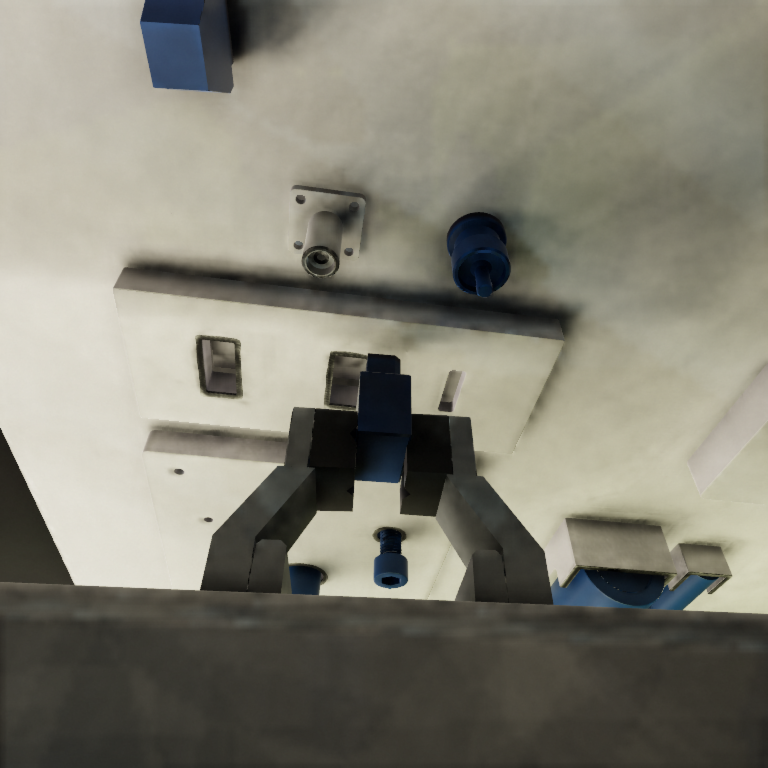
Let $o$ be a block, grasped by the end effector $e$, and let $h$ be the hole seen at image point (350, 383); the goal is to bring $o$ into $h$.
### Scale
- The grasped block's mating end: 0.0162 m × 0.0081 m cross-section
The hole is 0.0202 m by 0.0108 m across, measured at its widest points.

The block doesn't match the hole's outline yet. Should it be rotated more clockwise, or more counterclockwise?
It should be rotated more clockwise.
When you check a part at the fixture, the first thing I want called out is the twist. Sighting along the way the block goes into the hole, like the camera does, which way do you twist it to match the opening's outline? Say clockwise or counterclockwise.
clockwise
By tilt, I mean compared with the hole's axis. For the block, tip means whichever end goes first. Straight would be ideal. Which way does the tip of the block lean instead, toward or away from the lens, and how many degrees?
Toward the lens, 6°
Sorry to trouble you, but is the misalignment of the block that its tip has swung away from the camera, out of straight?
No
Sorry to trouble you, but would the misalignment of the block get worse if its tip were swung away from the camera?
No
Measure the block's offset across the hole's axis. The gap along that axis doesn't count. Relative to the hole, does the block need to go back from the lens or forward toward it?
Back from the lens, 16 mm.
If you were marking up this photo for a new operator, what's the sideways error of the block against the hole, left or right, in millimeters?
Right, 8 mm
